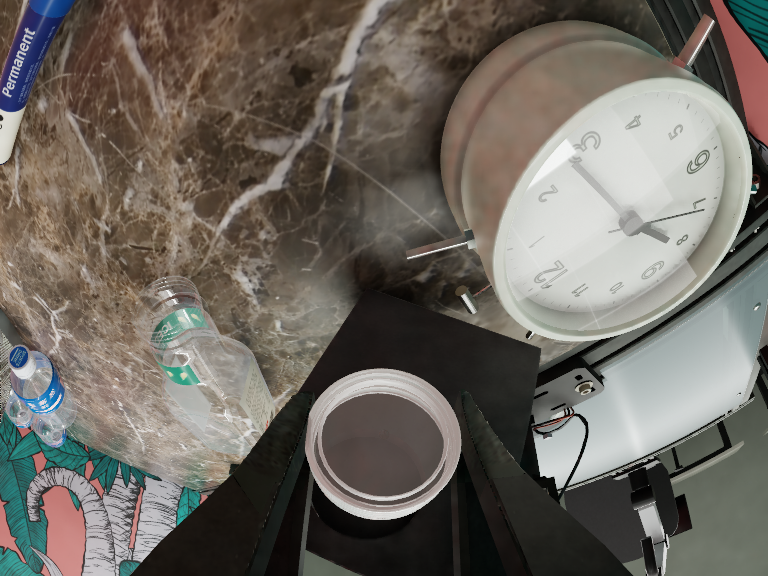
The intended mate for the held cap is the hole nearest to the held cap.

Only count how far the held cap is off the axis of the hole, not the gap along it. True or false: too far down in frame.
False
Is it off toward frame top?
Yes
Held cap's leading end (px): (380, 451)
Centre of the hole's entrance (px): (366, 481)
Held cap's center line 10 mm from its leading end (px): (382, 441)
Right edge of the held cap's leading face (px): (449, 451)
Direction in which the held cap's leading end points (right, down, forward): [-0.07, 0.69, 0.72]
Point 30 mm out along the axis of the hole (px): (367, 459)
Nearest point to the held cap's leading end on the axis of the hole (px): (367, 460)
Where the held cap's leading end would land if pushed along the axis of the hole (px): (376, 474)
